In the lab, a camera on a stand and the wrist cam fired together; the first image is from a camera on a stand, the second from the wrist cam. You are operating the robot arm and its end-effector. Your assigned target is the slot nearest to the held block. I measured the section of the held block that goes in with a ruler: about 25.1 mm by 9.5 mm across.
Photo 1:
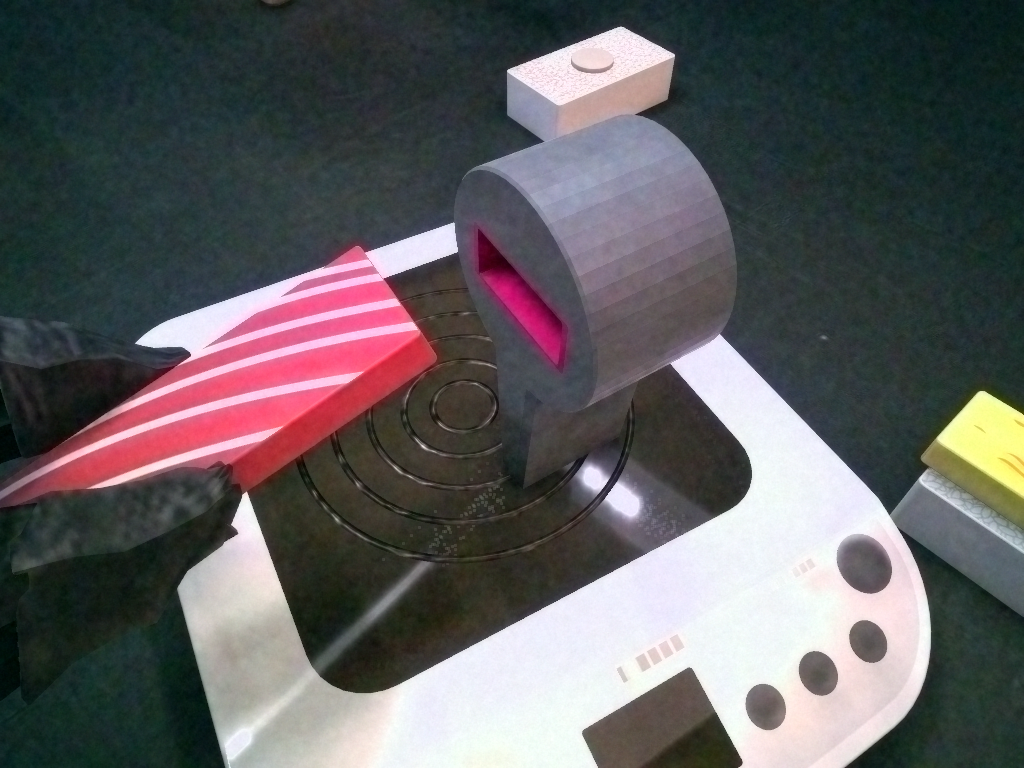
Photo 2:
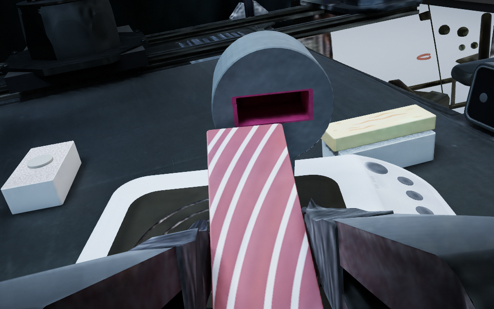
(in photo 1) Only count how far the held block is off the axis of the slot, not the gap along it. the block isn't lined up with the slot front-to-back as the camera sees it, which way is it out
back, away from the camera
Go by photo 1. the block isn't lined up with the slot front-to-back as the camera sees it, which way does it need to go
forward, toward the camera
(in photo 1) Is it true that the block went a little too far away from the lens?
Yes
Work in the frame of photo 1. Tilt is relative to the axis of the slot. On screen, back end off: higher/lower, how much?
Lower, 11°
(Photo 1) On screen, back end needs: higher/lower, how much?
Higher, 11°
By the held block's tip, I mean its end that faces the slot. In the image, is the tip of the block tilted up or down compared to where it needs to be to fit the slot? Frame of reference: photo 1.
up
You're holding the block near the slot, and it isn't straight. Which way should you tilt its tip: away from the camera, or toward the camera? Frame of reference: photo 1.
away
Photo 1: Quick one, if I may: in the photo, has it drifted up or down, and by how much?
Up, 8 mm
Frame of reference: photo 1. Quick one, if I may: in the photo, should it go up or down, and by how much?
Down, 8 mm
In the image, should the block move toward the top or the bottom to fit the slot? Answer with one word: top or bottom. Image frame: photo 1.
bottom
